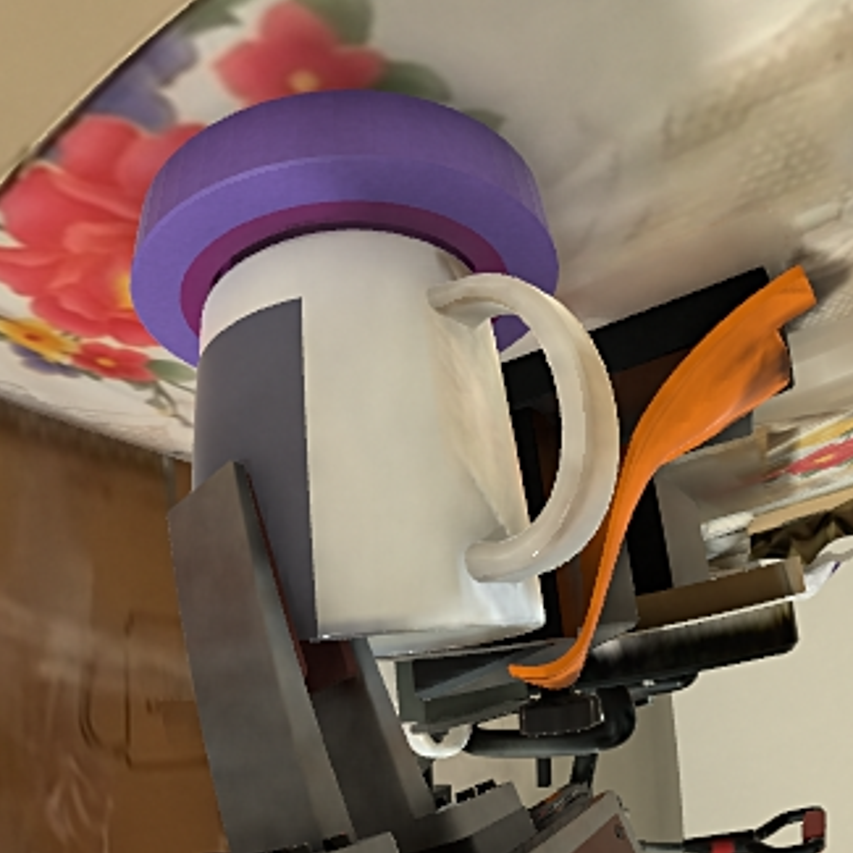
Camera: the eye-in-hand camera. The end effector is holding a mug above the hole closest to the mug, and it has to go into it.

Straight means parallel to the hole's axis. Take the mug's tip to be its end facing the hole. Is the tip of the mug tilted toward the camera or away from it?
away

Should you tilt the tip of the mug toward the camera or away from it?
toward

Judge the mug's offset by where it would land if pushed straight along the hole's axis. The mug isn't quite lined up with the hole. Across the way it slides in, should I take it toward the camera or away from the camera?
away
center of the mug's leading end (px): [343, 311]
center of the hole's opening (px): [345, 309]
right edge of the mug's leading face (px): [472, 304]
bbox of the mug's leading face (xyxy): [212, 225, 473, 373]
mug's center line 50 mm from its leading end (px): [356, 476]
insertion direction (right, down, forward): [-0.07, -0.89, 0.46]
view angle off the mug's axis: 56°
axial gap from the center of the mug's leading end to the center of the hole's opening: 3.1 mm
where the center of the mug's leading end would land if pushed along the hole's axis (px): [343, 302]
